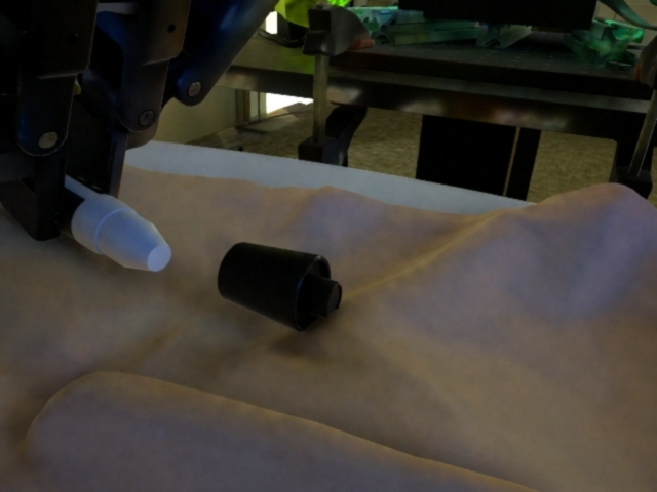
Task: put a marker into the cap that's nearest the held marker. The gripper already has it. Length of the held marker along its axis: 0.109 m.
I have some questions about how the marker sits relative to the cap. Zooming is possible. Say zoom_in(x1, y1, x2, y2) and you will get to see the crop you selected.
zoom_in(20, 100, 310, 390)
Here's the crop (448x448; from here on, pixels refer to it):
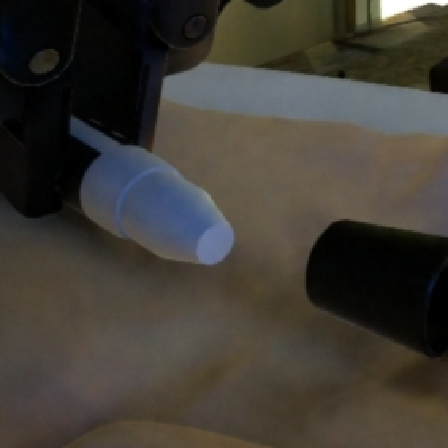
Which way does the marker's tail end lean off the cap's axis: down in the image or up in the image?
up
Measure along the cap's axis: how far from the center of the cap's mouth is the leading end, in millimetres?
23.2 mm
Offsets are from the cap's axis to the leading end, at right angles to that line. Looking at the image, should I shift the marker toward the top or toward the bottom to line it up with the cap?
Shift it toward the top of the image.
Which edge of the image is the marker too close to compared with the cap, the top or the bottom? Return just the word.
bottom
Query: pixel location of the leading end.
[215, 244]
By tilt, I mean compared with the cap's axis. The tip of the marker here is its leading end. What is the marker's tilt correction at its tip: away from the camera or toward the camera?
The tip needs 5° away from the camera.
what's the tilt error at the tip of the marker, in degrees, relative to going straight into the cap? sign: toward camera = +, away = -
+5°
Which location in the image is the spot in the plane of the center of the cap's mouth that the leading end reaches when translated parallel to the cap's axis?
[323, 277]
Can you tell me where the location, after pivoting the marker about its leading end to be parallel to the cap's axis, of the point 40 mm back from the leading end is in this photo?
[58, 195]
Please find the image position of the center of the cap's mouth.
[333, 264]
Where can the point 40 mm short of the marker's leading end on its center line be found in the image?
[87, 165]
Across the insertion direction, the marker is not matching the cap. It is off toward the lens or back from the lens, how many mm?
Toward the lens, 1.7 mm.
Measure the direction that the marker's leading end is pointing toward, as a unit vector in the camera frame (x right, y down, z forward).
[0.79, 0.38, -0.47]
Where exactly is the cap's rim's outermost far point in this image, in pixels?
[353, 271]
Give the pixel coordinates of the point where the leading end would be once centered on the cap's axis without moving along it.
[226, 232]
